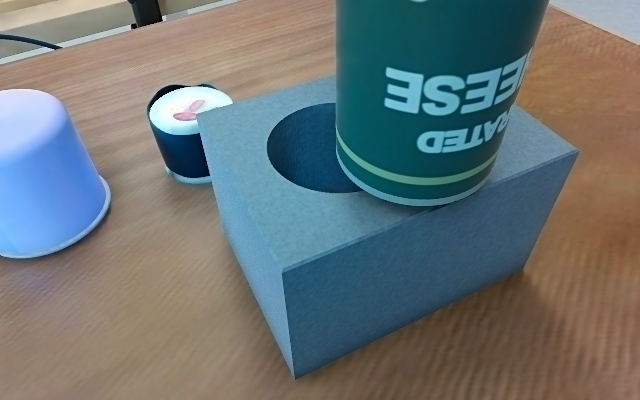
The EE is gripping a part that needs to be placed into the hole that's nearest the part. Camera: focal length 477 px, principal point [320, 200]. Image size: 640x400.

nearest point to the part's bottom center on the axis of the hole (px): [338, 123]
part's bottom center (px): [413, 149]
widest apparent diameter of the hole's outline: 143 px
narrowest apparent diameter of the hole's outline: 90 px
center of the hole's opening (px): [337, 143]

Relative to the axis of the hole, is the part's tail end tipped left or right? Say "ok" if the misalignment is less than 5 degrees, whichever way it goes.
ok

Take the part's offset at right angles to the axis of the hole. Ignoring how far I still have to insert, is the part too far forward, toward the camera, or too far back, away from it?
It's too far forward.

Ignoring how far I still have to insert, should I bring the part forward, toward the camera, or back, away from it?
I should bring it back.
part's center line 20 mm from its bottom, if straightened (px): [424, 81]
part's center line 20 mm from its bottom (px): [423, 83]

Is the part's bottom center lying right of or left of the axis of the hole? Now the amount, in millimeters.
20.5 mm right

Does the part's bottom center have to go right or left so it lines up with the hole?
left
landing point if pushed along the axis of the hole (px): [410, 169]
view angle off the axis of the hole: 51 degrees

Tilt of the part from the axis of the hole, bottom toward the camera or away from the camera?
away

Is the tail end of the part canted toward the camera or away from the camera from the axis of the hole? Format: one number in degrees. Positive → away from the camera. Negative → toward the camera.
-3
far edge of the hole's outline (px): [344, 102]
